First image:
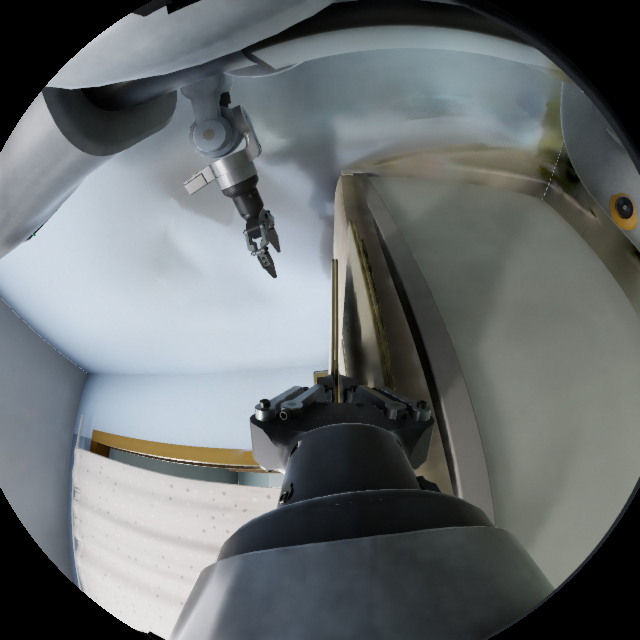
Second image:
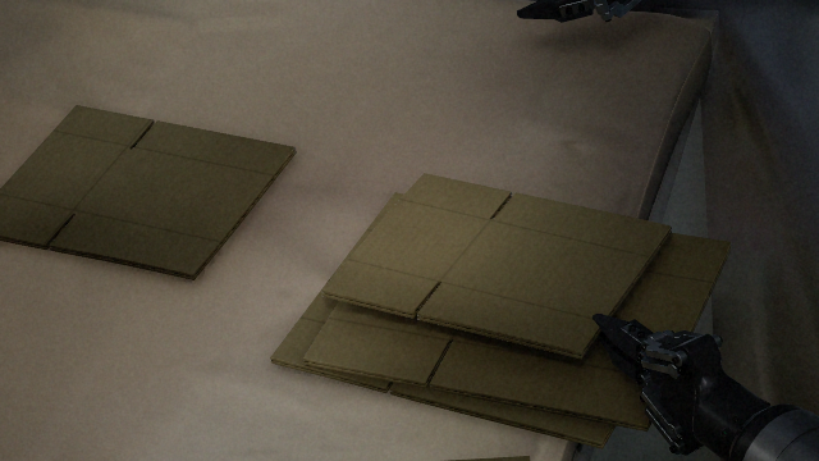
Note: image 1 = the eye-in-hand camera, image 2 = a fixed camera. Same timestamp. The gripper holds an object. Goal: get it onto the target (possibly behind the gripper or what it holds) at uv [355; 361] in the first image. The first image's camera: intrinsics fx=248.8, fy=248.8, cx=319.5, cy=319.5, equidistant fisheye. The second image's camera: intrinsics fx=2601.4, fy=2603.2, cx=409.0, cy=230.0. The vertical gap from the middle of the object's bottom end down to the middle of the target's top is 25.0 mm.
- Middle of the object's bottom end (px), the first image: [334, 361]
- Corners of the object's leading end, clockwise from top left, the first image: [338, 258], [338, 426], [331, 428], [333, 331]
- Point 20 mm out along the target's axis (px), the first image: [339, 362]
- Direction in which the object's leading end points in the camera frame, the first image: [1.00, 0.02, -0.03]
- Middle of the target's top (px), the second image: [519, 300]
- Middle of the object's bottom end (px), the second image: [499, 265]
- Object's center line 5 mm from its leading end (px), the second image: [498, 259]
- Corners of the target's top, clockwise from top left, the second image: [406, 189], [732, 241], [647, 425], [300, 360]
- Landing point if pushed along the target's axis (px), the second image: [502, 290]
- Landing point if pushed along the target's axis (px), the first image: [353, 359]
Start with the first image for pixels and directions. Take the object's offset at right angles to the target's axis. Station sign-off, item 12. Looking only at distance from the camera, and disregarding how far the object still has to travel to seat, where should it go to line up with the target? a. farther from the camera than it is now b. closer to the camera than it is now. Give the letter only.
b
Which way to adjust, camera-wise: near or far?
Near.
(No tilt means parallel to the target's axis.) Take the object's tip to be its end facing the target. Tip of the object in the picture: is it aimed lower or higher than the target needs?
lower
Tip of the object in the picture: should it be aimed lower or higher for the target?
higher
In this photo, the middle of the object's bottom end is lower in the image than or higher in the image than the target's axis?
Higher
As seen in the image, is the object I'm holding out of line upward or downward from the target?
upward
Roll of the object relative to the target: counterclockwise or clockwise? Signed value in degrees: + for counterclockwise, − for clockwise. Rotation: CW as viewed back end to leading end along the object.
-3
